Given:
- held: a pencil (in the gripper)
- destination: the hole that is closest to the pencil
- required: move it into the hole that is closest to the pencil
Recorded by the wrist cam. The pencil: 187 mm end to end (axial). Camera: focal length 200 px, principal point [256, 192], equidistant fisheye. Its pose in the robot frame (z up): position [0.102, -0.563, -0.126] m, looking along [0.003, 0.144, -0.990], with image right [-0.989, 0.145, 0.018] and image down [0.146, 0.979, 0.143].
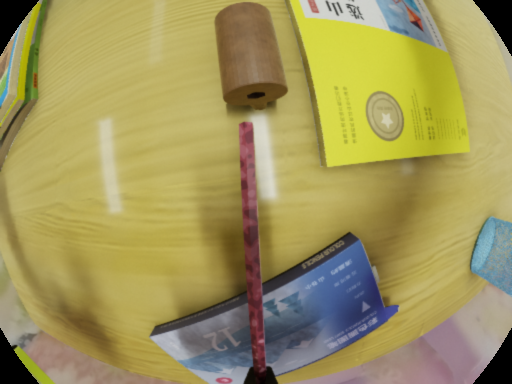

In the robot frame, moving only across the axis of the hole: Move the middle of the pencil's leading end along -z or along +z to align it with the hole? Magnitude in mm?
0.2 mm -z
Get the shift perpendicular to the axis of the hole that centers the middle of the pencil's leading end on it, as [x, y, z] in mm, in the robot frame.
[-6.5, 0.0, -0.2]
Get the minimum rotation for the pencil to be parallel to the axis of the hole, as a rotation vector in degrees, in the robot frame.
[-14, 0, 5]
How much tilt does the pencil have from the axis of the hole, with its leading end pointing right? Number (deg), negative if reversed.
+4.7
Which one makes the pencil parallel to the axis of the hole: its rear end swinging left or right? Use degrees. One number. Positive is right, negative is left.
+4.7
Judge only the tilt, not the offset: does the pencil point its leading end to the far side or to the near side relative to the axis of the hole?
far side
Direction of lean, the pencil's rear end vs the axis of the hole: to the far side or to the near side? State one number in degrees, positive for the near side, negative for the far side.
+13.8
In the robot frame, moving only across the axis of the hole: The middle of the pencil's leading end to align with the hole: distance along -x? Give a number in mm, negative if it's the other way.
+6.5
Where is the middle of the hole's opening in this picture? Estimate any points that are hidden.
[255, 95]
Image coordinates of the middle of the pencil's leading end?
[246, 124]
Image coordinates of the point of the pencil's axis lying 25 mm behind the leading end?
[248, 177]
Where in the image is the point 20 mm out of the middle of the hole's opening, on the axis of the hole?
[262, 135]
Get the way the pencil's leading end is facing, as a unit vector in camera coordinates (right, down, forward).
[-0.05, -0.99, 0.09]
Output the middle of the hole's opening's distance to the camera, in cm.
9.8 cm
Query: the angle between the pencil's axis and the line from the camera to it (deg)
65.2
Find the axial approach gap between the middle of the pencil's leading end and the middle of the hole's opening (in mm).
13.8
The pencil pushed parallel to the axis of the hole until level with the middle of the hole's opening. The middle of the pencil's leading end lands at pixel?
[242, 97]
